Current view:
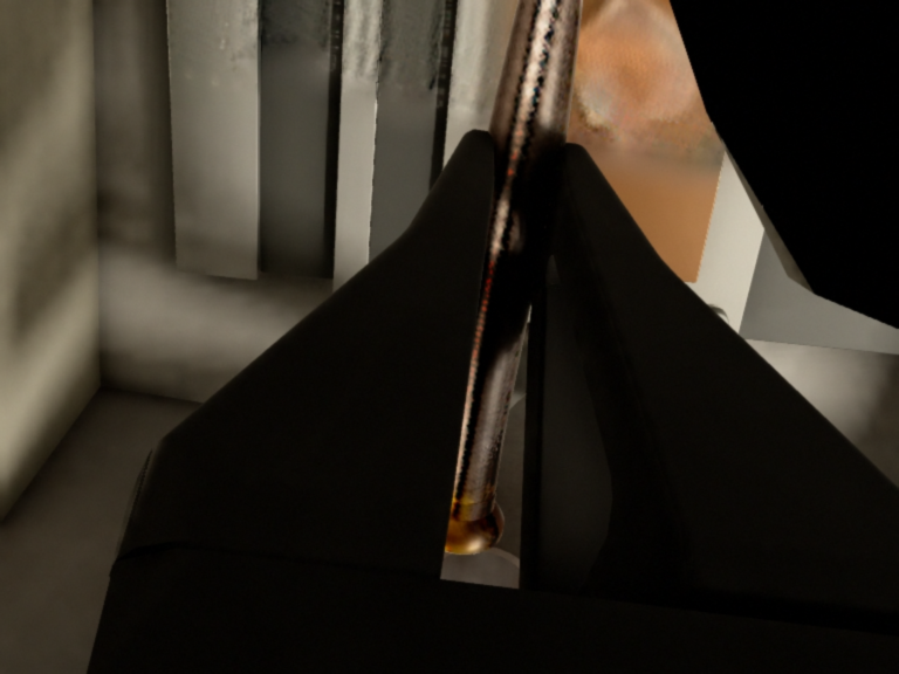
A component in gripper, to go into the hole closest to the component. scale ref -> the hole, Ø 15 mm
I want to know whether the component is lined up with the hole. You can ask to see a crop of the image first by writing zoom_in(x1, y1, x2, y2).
zoom_in(200, 154, 720, 674)
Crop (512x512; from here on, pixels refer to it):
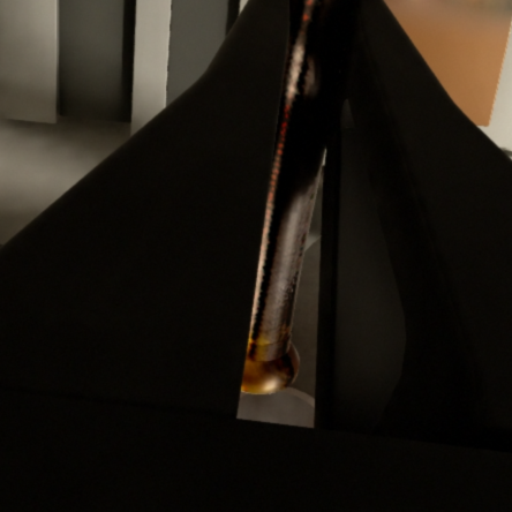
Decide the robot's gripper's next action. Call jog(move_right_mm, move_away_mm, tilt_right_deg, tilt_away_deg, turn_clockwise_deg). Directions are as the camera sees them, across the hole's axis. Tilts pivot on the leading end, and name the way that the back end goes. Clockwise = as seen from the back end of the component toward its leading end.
jog(5.0, -3.7, 0, 0, 0)
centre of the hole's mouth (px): x=276, y=422
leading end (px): x=252, y=371
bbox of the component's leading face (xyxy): [208, 344, 296, 401]
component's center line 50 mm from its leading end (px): x=305, y=71
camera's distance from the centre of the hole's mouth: 16.0 cm
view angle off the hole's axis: 49°
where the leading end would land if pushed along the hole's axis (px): x=247, y=400
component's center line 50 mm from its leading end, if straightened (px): x=305, y=71
